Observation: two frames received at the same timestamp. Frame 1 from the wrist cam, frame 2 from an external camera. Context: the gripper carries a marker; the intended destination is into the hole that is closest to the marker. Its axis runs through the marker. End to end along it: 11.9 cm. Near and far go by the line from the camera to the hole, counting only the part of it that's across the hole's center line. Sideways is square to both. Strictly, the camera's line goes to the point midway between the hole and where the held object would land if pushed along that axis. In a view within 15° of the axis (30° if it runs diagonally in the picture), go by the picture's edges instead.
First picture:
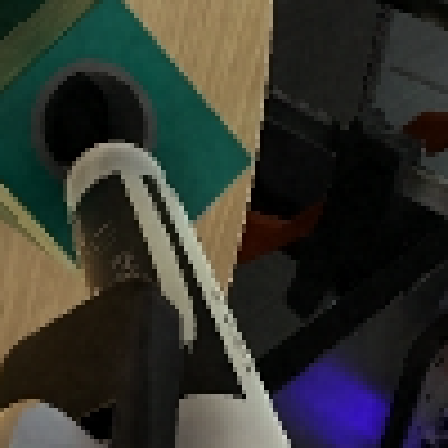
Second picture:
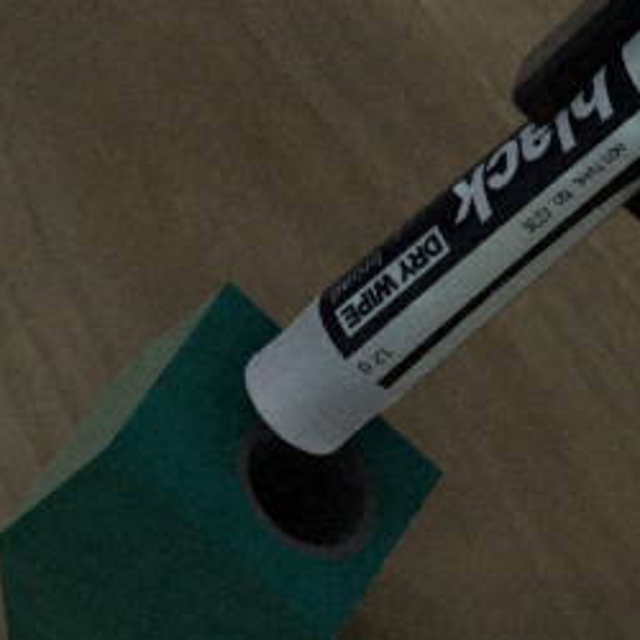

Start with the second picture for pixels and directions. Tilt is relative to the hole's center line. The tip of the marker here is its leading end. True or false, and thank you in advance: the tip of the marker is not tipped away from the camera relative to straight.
True
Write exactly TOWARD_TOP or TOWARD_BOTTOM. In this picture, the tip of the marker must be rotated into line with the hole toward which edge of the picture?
TOWARD_TOP
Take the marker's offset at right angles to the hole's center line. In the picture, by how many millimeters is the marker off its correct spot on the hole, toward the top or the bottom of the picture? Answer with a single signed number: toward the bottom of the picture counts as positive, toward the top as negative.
-11.0 mm
